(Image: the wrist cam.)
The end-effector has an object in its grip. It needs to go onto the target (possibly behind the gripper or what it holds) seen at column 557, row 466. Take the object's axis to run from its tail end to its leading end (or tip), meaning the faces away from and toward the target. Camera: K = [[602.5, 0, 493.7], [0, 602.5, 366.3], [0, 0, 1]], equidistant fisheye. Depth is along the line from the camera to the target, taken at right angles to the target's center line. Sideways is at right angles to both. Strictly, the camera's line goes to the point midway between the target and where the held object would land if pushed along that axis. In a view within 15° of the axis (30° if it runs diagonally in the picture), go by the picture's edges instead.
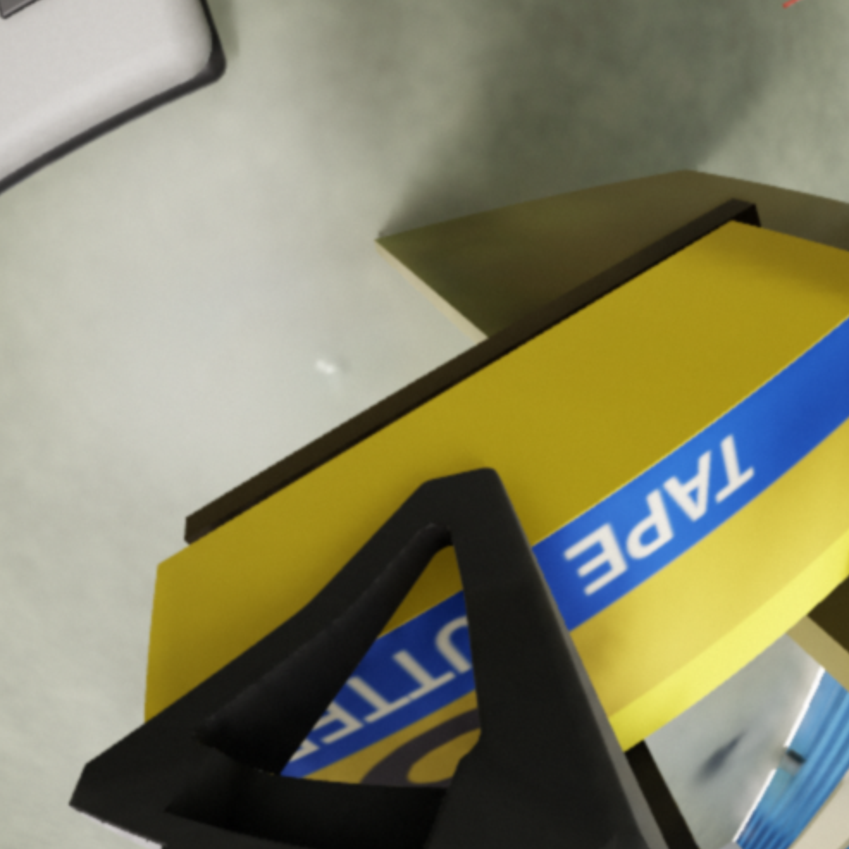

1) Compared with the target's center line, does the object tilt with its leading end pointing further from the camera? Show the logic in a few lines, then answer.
If it were straight, the object would be seen about 44° from end-on
It's seen about 42° from end-on
Its tail end leans 44 - 42 = 2° nearer to the camera, so its leading end points further from the camera
Final answer: yes
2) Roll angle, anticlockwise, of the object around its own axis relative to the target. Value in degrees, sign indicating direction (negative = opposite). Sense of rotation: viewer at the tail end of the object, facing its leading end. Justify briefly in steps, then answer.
Across its leading end, its midline runs from (259, 659) to (758, 346)
Matched to the target, that would run from (258, 657) to (758, 348)
So it's rolled about 1° anticlockwise
Final answer: +1
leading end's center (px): (523, 506)
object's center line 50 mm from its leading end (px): (621, 631)
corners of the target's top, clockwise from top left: (185, 538), (768, 194), (797, 403), (353, 695)
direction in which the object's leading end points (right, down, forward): [-0.37, -0.35, 0.86]
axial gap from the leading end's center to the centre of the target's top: 10.3 mm
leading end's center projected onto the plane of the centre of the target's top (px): (507, 486)
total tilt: 2°
